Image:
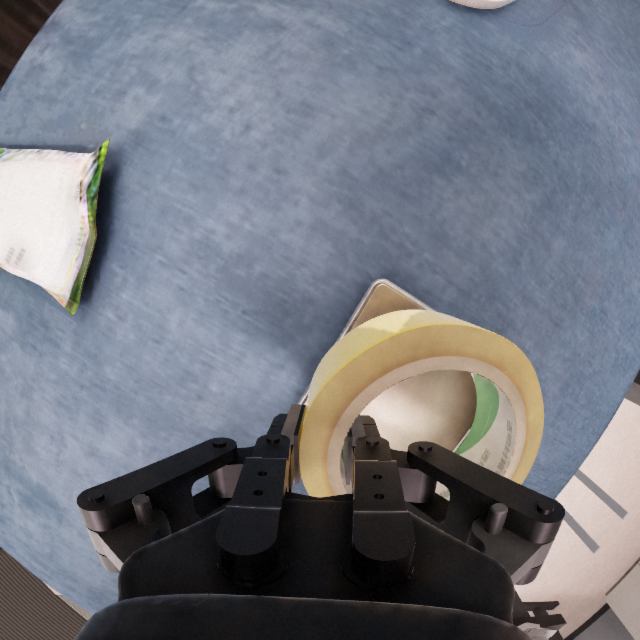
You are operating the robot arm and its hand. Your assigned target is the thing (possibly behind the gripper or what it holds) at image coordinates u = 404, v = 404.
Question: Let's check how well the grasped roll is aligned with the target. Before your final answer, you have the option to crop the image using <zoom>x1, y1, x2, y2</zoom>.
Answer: <zoom>220, 210, 570, 560</zoom>
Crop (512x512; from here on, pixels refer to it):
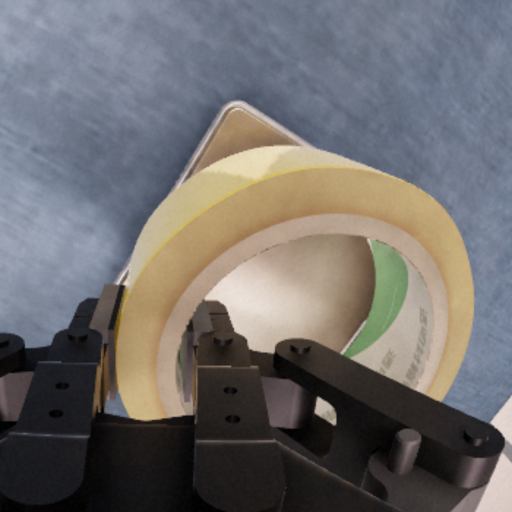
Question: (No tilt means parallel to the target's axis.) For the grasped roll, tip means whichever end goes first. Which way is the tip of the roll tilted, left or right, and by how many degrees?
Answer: Right, 4 degrees
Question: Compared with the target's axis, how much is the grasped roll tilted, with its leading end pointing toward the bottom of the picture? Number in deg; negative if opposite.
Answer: +1
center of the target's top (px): (269, 284)
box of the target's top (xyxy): [89, 99, 427, 418]
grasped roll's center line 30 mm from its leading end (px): (297, 332)
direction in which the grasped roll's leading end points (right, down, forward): [0.04, -0.15, 0.99]
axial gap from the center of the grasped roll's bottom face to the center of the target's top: 9.3 mm
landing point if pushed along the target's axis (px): (270, 283)
